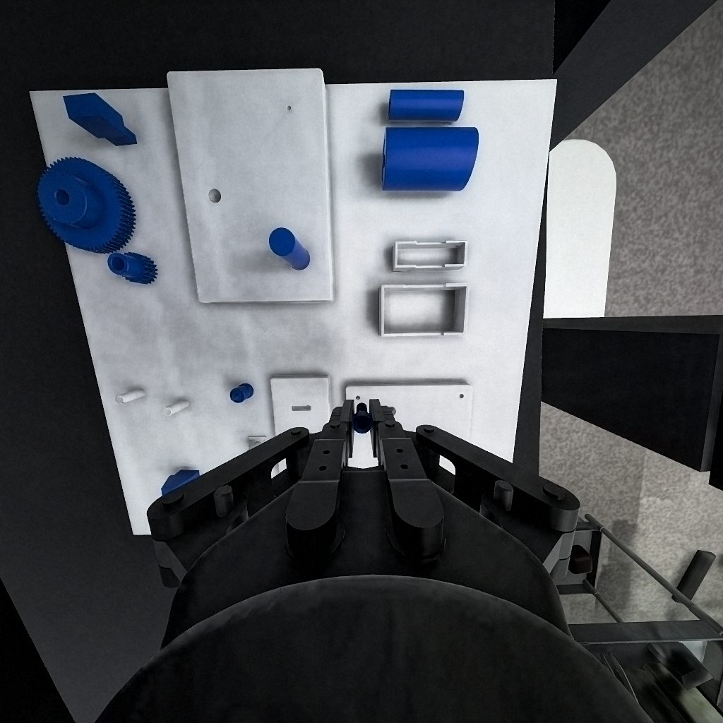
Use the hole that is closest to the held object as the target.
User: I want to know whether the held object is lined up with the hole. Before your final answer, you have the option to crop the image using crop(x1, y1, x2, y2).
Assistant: crop(300, 320, 430, 450)
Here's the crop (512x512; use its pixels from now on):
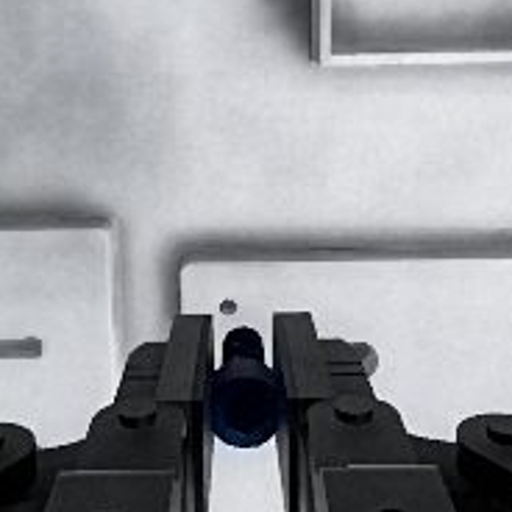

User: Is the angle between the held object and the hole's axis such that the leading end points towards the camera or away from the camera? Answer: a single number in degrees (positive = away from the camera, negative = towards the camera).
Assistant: 0

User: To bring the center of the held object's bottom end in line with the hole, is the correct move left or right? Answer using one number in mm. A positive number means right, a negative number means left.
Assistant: 23

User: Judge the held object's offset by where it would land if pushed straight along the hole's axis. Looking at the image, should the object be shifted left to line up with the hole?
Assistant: No

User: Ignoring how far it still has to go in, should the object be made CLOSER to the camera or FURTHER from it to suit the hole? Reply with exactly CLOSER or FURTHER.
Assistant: FURTHER

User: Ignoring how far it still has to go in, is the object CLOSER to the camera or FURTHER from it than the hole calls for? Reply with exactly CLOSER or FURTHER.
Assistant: CLOSER

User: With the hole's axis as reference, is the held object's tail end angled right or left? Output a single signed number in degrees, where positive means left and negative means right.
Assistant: -1

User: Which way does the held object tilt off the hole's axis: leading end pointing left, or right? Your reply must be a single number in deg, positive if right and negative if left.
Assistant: -1

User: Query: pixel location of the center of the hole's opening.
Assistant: (358, 361)

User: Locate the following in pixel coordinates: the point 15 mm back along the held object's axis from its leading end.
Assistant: (243, 378)

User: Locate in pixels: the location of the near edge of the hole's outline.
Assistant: (355, 342)

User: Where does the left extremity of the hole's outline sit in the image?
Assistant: (338, 364)

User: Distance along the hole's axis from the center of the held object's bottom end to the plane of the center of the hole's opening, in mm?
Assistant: 26 mm

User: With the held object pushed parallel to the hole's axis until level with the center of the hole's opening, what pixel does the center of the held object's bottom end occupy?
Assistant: (243, 301)
